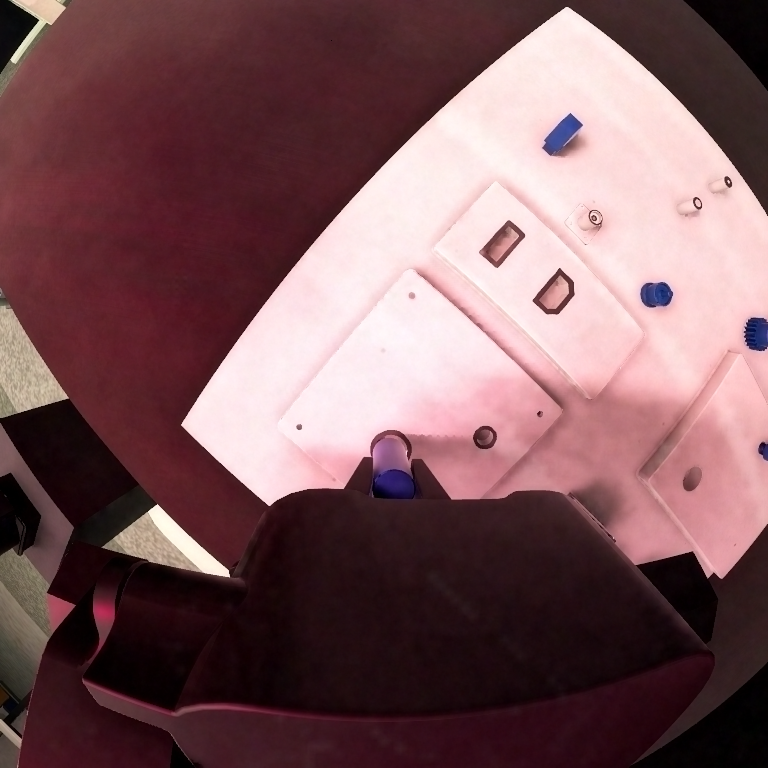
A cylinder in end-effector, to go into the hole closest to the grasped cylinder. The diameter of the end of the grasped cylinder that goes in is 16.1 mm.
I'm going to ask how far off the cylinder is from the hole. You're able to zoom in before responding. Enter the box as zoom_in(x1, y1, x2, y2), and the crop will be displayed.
zoom_in(330, 390, 450, 510)
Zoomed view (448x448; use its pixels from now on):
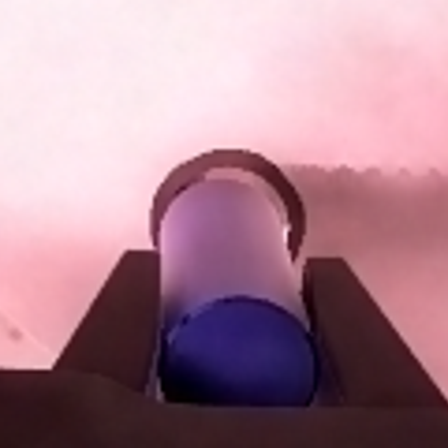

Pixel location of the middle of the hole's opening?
[227, 225]

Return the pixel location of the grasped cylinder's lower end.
[220, 236]

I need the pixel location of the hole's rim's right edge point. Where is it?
[287, 236]

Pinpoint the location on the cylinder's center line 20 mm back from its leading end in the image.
[226, 282]

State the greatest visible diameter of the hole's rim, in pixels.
122

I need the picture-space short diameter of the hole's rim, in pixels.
114

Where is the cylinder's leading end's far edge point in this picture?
[211, 293]

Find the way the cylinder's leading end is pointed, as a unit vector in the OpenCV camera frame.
[-0.02, -0.09, 1.00]

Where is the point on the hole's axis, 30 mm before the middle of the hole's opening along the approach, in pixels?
[213, 307]

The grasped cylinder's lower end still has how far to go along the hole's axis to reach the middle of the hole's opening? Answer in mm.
12.1 mm

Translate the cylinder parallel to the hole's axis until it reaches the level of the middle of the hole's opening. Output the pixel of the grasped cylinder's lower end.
[226, 207]

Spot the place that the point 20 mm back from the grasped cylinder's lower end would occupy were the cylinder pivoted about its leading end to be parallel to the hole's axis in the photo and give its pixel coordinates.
[210, 293]

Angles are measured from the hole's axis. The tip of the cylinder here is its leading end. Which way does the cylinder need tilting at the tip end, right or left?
Right

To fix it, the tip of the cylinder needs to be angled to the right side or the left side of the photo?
It needs to be angled to the right side.

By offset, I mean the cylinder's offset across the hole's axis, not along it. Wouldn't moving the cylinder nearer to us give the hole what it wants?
No

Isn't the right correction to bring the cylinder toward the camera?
No

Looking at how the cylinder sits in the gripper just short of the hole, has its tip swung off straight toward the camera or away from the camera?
Its tip has swung 5° away from the camera.

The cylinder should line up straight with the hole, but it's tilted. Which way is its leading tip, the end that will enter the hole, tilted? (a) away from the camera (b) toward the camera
a

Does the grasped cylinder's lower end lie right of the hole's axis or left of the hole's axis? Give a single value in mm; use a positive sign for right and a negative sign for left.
-0.6
